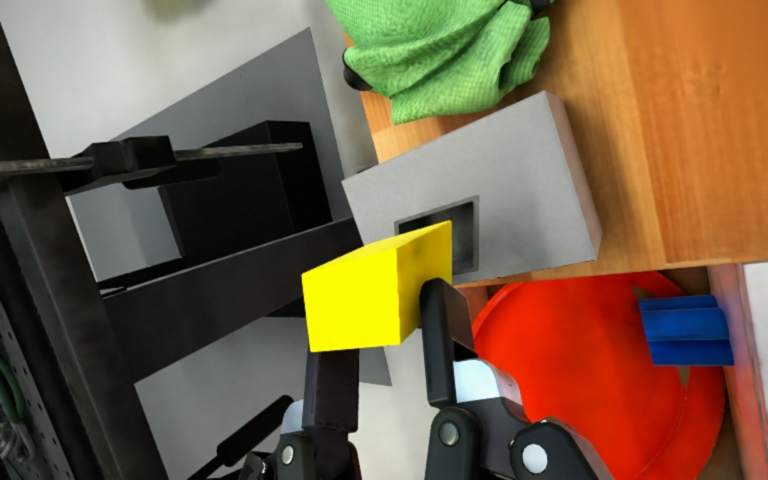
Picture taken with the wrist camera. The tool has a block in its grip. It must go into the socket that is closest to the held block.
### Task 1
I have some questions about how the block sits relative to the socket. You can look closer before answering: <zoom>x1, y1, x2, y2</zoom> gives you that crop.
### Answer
<zoom>290, 120, 550, 380</zoom>
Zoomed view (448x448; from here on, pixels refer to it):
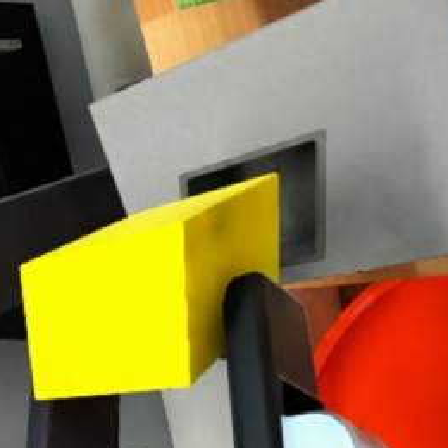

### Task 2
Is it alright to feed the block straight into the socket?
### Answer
No. Move the block 3.6 mm left. Then push it straight in.
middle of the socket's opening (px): (248, 215)
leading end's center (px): (204, 254)
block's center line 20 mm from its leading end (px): (159, 284)
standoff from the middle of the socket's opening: 32.8 mm
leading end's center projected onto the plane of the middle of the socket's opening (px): (260, 218)
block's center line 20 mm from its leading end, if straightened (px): (159, 284)
